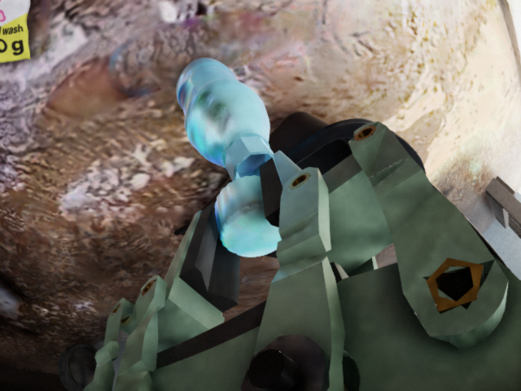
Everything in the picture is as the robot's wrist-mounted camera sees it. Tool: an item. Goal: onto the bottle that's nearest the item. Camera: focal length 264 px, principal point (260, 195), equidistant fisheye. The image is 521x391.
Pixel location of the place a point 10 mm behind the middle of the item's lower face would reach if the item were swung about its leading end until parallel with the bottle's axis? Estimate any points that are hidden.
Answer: (256, 219)
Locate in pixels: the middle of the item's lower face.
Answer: (248, 204)
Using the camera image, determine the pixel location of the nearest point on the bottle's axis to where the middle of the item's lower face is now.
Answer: (269, 195)
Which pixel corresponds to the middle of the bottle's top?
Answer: (256, 172)
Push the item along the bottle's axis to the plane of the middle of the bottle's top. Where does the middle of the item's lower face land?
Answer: (237, 180)
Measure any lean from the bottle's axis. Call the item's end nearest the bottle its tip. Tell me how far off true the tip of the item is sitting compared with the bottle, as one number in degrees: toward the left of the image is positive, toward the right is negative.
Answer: -5°
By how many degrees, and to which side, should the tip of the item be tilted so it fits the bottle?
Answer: 5° to the left
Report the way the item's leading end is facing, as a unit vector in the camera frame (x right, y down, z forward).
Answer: [-0.23, -0.59, 0.77]
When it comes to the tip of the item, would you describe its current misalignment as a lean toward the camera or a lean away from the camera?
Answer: Away
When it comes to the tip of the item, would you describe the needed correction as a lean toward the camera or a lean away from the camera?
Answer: Toward
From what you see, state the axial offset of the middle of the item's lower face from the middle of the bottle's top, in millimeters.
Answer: 18
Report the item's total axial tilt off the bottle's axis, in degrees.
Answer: 8
